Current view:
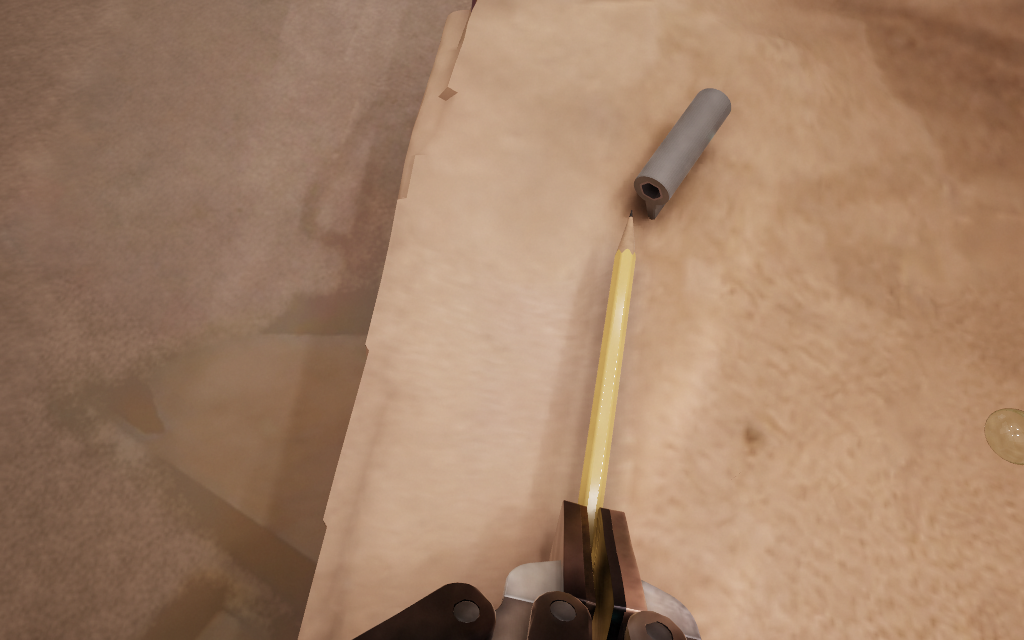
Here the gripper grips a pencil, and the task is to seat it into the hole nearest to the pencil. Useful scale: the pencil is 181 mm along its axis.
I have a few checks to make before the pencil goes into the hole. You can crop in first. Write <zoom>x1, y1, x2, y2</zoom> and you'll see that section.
<zoom>550, 130, 720, 300</zoom>
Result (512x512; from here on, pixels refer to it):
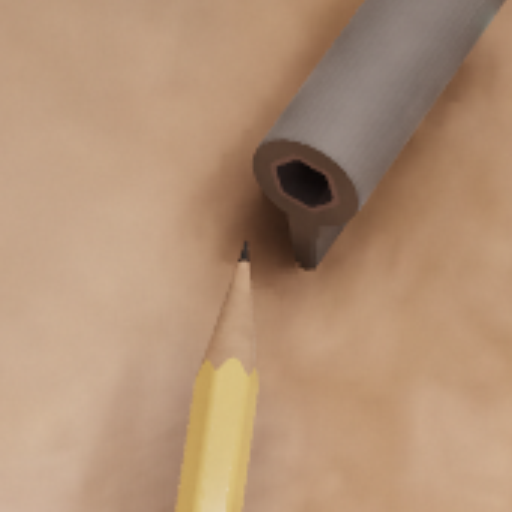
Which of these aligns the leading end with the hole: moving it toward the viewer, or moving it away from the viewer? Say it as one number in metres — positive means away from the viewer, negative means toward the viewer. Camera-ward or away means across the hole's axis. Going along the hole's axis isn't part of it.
0.004
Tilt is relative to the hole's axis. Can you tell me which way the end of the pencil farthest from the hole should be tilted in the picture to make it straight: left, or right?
Left
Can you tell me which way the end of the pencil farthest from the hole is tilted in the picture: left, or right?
Right
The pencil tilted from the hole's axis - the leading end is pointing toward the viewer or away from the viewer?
away
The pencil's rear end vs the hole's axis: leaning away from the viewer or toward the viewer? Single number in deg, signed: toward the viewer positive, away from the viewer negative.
8
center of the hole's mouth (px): [304, 184]
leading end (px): [246, 241]
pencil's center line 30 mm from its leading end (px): [216, 453]
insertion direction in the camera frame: [0.58, -0.78, 0.22]
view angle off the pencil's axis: 55 degrees
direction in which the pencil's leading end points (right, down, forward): [0.21, -0.91, 0.35]
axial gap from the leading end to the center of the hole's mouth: 0.014 m
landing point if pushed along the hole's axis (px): [304, 160]
